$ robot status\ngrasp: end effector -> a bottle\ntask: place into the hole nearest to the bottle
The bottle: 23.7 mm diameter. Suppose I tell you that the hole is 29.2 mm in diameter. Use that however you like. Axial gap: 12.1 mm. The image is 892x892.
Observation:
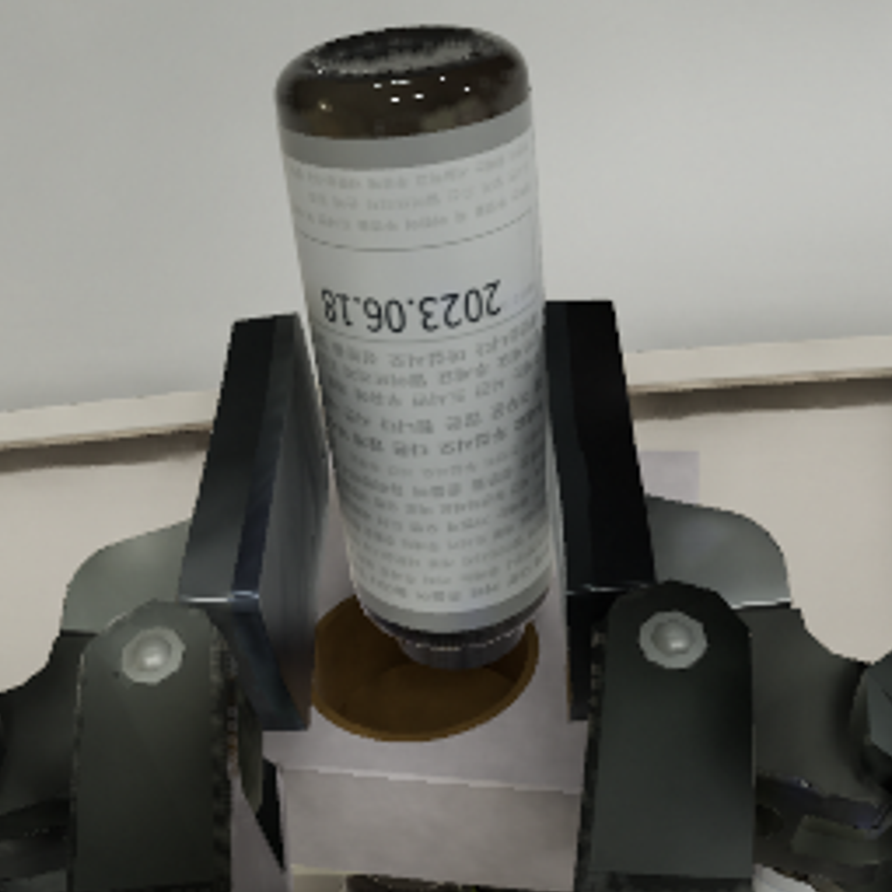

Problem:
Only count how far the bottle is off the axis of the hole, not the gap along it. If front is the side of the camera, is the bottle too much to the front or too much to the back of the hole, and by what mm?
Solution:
Too much to the front, 9 mm.

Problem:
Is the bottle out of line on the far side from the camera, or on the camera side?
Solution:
On the camera side, 9 mm.

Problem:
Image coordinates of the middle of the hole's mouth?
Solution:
(418, 652)

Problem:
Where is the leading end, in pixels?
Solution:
(459, 623)

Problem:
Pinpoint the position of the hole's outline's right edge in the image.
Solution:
(526, 636)

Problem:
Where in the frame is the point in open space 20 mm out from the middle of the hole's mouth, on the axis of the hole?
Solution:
(399, 535)

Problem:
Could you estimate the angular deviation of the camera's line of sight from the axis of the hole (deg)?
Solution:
46.7

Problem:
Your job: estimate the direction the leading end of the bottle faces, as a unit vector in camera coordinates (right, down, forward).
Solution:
[0.11, 0.82, 0.57]

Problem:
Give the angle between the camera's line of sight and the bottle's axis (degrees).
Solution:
47.9

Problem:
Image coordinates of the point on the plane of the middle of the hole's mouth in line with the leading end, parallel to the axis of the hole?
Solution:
(468, 692)

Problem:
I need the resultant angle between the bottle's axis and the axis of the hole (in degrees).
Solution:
1.1
